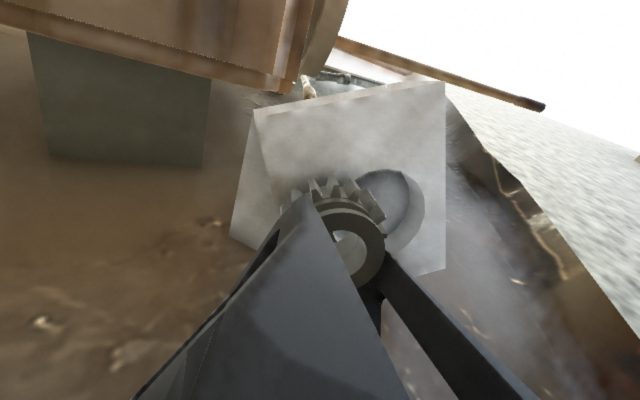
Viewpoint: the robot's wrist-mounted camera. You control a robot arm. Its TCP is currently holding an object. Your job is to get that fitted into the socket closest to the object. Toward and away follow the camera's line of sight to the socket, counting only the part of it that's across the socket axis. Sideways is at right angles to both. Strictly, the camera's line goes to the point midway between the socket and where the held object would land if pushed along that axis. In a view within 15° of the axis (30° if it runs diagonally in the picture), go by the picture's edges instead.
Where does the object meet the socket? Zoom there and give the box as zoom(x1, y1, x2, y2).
zoom(150, 40, 510, 400)
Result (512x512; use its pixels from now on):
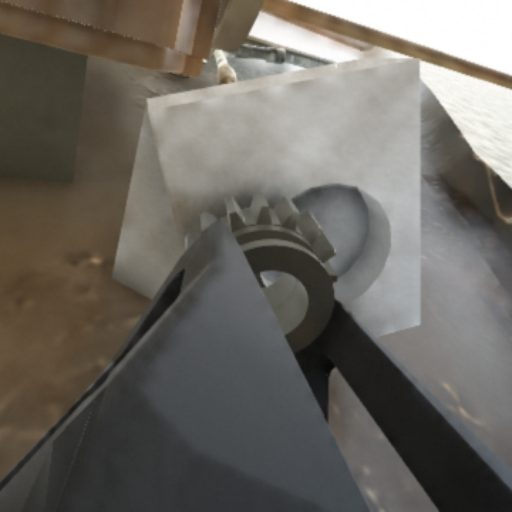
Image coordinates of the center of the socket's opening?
[326, 251]
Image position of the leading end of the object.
[254, 260]
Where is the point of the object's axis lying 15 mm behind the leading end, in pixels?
[263, 289]
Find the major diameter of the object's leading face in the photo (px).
146 px
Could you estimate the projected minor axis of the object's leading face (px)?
127 px
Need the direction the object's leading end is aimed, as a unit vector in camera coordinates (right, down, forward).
[-0.12, -0.39, 0.91]
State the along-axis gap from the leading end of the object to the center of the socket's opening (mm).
2.3 mm
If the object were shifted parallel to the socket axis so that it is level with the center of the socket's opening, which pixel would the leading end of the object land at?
[252, 257]
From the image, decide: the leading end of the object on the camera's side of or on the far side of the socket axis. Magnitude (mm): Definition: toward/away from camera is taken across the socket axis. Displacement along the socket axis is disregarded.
Camera's side, 12.6 mm
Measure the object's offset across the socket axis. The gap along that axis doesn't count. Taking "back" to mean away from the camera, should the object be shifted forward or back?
back
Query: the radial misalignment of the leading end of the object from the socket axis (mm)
21.4 mm
